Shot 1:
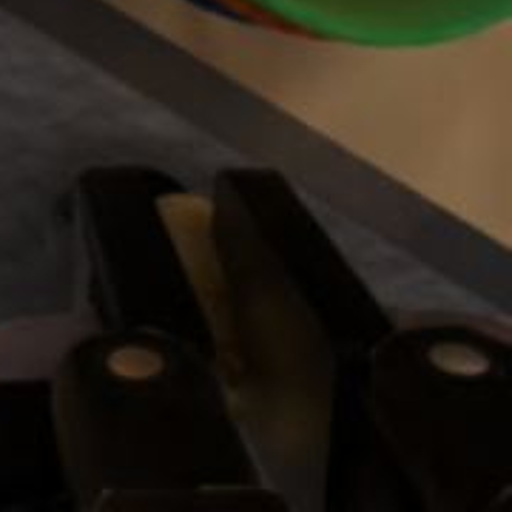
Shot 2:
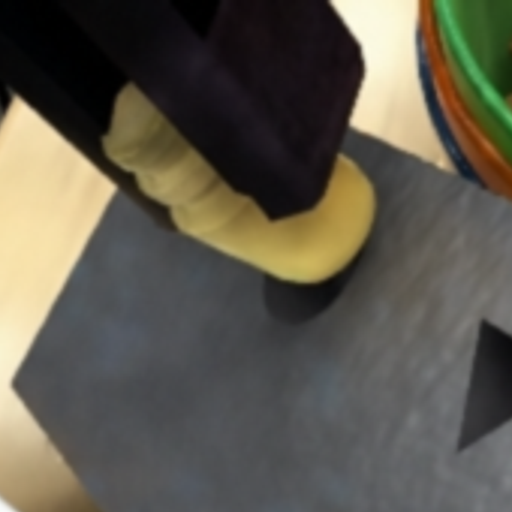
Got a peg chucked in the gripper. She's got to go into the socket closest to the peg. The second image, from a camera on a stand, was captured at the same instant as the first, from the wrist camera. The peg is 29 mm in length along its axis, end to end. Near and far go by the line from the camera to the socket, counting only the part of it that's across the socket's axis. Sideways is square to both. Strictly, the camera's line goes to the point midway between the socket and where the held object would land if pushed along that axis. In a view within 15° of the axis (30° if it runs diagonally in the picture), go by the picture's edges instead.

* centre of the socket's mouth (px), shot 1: (121, 229)
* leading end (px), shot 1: (173, 237)
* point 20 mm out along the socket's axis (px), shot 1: (130, 349)
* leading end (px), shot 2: (333, 229)
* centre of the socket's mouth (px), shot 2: (313, 256)
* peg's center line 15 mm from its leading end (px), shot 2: (235, 174)
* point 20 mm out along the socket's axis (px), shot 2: (183, 180)
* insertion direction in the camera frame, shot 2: [0.72, 0.28, 0.64]
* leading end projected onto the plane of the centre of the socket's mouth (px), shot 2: (348, 238)
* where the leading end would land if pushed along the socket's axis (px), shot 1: (171, 223)

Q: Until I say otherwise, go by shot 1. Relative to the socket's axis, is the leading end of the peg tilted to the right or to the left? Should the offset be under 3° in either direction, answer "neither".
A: neither

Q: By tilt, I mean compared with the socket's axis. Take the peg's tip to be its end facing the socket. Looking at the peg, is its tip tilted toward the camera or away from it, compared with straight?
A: toward

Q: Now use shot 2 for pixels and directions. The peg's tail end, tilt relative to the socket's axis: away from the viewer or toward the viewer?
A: toward

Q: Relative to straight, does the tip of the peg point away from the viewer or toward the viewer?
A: away

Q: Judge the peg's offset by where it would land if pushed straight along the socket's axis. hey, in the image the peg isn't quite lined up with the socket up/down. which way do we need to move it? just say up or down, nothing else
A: down
